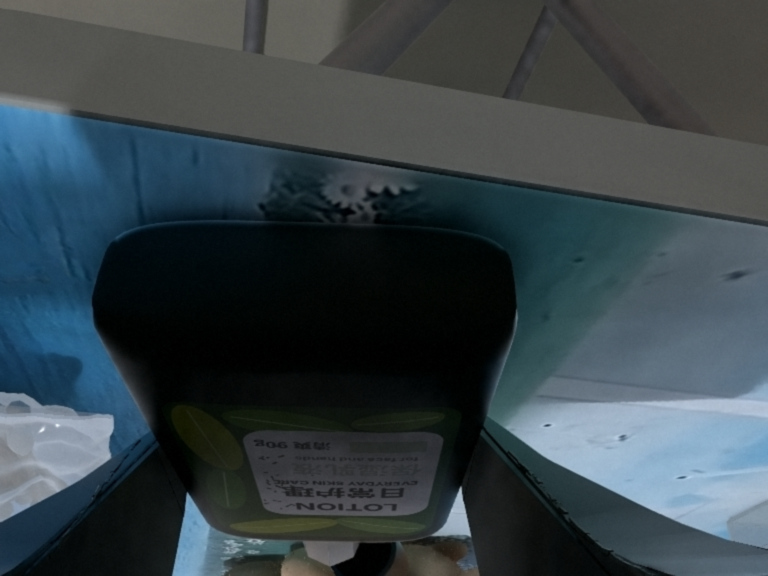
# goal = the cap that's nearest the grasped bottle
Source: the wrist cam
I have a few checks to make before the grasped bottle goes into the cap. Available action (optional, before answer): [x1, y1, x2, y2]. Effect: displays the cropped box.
[230, 356, 450, 576]
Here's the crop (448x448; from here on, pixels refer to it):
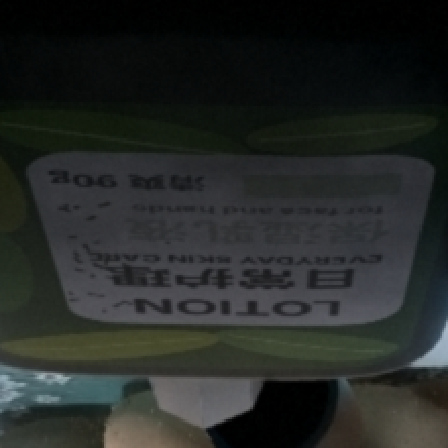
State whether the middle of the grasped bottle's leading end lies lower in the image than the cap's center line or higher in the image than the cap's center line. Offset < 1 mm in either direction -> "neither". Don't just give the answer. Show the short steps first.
Leading end at [207, 361], cap at [267, 391]
Gap along the axis ≈ 27.3 mm
Pushed straight in, it lands at [251, 412]
Its miss has a component of 19.9 px down in the image
Scale that way ≈ 7.11 px/mm
Offset = 19.9 / 7.11 = 2.8 mm
So: Lower
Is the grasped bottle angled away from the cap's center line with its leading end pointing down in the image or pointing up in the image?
Down
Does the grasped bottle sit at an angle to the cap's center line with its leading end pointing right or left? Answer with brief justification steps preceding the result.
Leading end at [207, 361]
50 mm back along its center line: [193, 214]
If it were straight, that would be at [92, 230]
The difference has a component of 97.4 px right
At about 9.49 px/mm, that's 97.4 / 9.49 = 10.3 mm
Its back end leans asin(10.3 / 50) = 12° that way, so its leading end points left
So: Left
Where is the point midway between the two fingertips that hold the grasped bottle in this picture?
[183, 101]
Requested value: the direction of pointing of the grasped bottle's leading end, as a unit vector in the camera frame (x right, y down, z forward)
[-0.03, 0.58, 0.81]
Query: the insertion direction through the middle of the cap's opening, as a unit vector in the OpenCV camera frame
[0.17, 0.55, 0.82]
